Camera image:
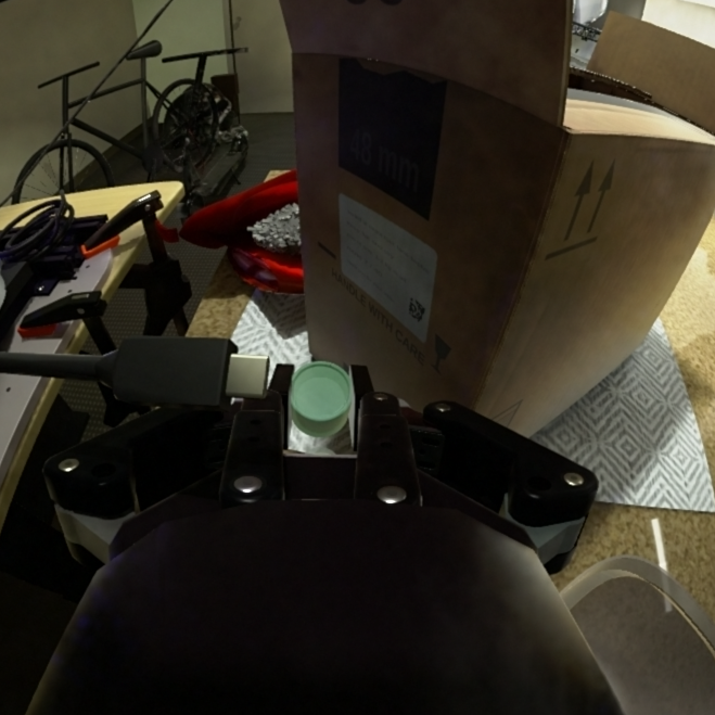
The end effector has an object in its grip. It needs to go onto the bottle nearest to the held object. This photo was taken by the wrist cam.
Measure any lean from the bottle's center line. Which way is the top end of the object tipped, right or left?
It's tipped right.
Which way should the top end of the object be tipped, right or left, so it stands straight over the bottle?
It should be tipped left.
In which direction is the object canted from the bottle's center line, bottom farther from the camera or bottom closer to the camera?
Farther
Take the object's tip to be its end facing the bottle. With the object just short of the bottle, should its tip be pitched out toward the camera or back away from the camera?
Out toward the camera
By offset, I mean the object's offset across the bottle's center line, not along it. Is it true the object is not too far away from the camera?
No
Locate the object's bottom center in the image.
(319, 410)
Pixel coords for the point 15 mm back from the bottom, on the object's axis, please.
(320, 395)
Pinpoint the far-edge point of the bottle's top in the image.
(318, 446)
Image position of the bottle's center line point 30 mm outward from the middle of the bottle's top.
(317, 433)
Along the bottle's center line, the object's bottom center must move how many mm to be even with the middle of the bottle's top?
35 mm
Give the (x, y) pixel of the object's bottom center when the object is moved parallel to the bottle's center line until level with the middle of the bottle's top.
(321, 449)
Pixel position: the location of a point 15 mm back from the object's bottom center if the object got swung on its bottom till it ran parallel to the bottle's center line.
(318, 389)
